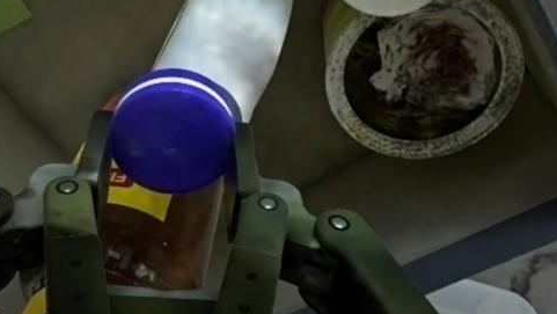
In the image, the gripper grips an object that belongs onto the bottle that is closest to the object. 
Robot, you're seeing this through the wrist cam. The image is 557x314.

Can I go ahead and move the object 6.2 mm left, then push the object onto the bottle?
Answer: No. That move goes the wrong way. Tilt the object's tail end 7° left, pivoting on its leading end. Shift the object 6.2 mm right. Then push it straight on.
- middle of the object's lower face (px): (175, 120)
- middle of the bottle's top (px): (195, 119)
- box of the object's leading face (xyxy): [115, 68, 234, 169]
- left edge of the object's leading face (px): (117, 105)
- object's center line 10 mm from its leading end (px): (173, 137)
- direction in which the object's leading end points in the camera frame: [-0.01, -0.46, 0.89]
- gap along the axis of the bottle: 4.3 mm
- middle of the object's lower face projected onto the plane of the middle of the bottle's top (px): (177, 114)
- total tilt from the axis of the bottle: 7°
